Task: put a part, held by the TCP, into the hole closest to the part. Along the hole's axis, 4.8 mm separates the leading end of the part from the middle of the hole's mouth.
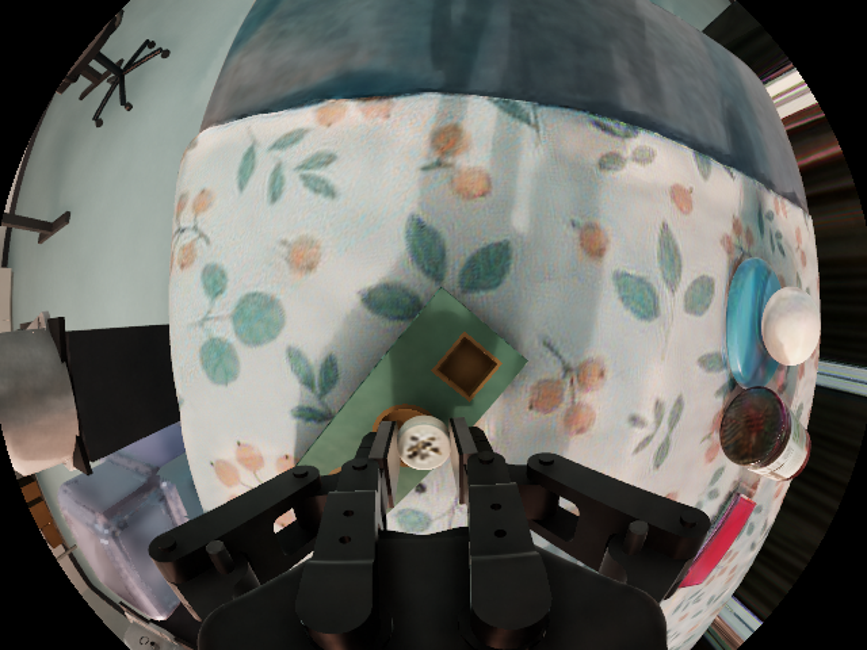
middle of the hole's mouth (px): (406, 436)
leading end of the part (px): (424, 438)
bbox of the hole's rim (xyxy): [376, 408, 436, 462]
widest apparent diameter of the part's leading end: 52 px
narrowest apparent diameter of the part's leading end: 46 px
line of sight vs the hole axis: 23.6°
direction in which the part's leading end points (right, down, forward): [-0.03, -0.04, 1.00]
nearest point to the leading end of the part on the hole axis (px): (405, 440)
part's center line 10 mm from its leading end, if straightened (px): (424, 447)
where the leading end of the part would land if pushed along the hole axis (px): (424, 434)
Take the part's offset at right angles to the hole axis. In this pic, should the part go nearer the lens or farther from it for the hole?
Farther
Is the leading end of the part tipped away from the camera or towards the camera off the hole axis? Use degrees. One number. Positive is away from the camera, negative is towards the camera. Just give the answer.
+0.2
